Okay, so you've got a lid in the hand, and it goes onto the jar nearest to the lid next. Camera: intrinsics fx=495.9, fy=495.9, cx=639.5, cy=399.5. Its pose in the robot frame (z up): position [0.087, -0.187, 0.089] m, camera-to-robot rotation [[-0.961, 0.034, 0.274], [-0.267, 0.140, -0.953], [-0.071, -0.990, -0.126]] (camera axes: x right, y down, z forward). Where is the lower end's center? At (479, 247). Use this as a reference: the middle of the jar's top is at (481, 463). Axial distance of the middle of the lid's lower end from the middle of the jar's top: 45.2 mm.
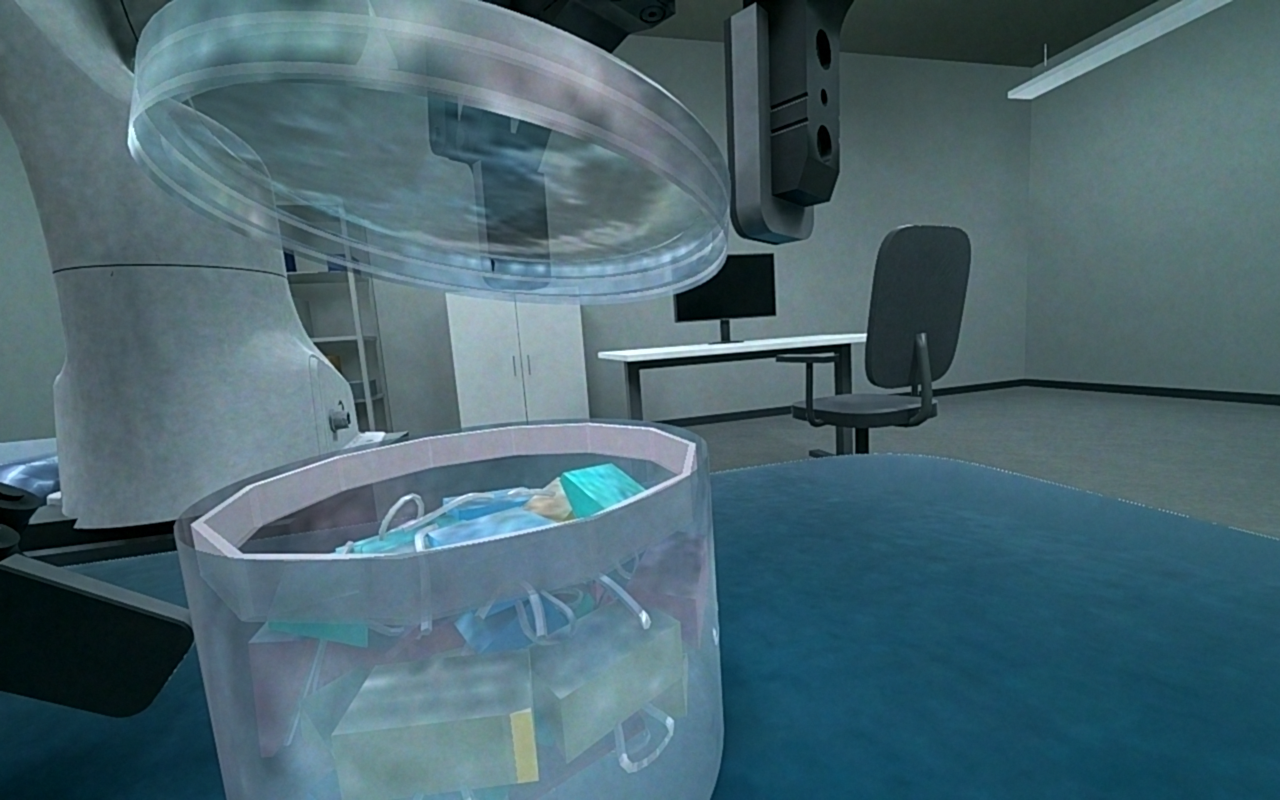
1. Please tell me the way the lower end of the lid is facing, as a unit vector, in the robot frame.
[0.09, 0.19, -0.98]
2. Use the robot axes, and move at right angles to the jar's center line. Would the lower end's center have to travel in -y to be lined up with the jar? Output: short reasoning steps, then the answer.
Move right ≈ -4.4 mm, along [-0.83, -0.55, 0.00]
Move away from the camera ≈ -0.3 mm, along [0.55, -0.83, 0.00]
y: -4.4 × -0.55 + -0.3 × -0.83 = 2.7 mm
Final answer: no
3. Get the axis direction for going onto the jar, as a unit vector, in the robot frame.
[0.00, 0.00, -1.00]
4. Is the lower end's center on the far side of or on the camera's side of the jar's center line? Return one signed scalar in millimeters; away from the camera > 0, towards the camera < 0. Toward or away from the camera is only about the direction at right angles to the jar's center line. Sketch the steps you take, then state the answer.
Lower end at (479, 247), jar at (481, 463)
Gap along the axis ≈ 45.2 mm
Pushed straight on, it lands at (502, 460)
Its miss has a component of 0.3 px away from the camera
Scale that way ≈ 1.01 px/mm
Offset = 0.3 / 1.01 = 0.3 mm
Final answer: 0.3
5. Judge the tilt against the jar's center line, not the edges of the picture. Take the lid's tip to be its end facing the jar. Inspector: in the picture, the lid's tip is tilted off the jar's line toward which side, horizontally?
Left
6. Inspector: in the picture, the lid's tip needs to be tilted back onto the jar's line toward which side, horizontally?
Right
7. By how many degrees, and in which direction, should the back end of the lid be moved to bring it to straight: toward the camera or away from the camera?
6°, toward the camera
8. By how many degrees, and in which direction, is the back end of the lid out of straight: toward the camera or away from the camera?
6°, away from the camera
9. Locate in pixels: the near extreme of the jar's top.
(482, 545)
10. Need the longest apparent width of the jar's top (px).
506
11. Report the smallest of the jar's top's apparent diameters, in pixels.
114
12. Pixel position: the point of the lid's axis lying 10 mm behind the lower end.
(482, 200)
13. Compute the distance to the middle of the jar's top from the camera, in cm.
11.3 cm
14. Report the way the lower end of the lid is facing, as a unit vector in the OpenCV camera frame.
[-0.07, 1.00, -0.03]
